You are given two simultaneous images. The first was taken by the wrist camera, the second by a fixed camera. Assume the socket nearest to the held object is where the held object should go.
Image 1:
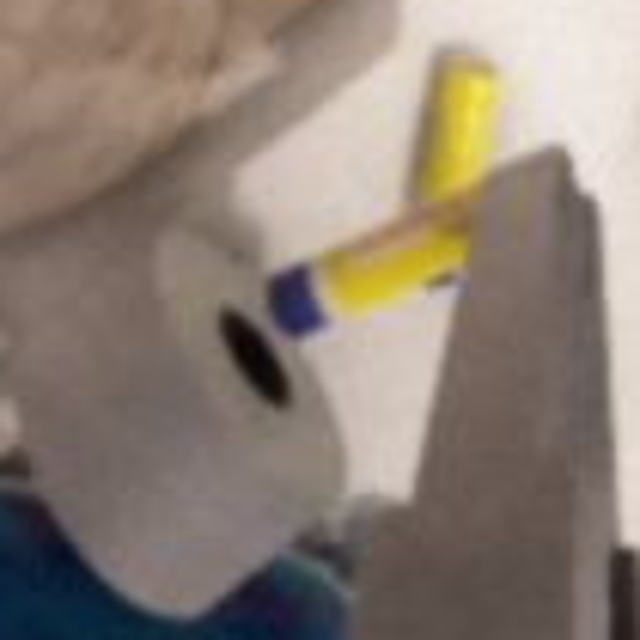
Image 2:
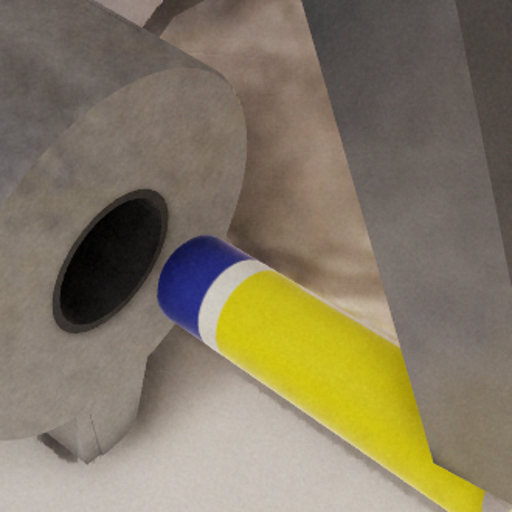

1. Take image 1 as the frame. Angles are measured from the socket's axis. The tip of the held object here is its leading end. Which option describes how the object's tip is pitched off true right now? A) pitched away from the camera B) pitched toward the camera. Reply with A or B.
A

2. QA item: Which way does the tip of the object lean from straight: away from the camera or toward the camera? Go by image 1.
The tip leans 10.4° away from the camera.

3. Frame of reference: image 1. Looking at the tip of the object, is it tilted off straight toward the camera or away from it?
Away

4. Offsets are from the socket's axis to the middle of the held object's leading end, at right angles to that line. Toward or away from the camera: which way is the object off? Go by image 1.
Toward the camera

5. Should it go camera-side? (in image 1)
No.

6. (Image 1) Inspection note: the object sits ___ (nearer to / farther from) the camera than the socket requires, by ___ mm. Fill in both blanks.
Nearer to, 1.8 mm

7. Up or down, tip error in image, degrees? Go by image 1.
Up 12.7°

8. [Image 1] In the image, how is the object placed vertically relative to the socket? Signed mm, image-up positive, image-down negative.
+3.6 mm

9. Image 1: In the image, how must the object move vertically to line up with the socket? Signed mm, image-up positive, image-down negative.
-3.6 mm
